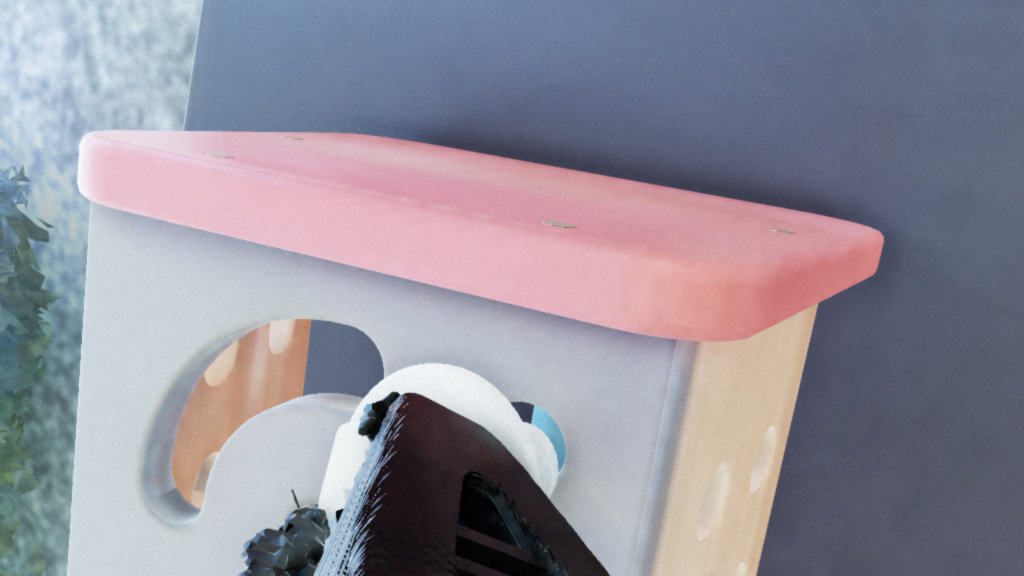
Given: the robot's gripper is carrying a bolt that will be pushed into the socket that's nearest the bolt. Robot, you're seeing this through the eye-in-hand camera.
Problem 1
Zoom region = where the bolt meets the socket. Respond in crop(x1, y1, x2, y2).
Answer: crop(430, 336, 670, 576)
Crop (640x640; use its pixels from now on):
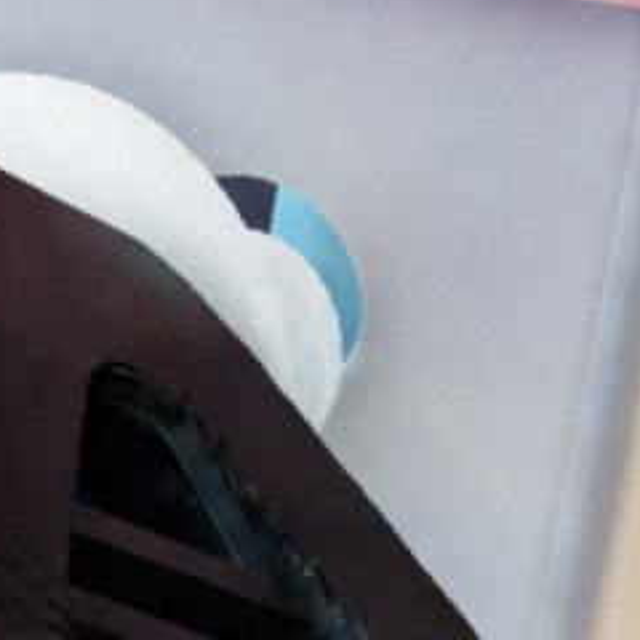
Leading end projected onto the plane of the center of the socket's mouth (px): (289, 316)
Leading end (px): (255, 344)
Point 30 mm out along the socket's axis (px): (25, 463)
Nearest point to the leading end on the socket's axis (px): (206, 324)

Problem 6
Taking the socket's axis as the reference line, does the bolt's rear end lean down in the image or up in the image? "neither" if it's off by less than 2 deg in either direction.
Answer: Up

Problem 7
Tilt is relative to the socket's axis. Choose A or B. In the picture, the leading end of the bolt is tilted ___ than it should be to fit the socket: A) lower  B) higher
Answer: A

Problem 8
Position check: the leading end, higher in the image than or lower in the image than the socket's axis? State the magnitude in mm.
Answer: Lower, 0.8 mm

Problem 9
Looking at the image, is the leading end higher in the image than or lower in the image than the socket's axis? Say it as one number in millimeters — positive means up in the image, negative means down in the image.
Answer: -0.8
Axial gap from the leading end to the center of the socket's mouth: 5.8 mm

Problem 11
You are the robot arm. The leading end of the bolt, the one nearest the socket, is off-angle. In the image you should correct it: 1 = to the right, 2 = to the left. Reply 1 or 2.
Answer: 2

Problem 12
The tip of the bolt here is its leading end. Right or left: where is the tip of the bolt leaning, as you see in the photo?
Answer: right
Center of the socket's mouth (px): (242, 297)
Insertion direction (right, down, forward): [0.38, -0.13, 0.92]
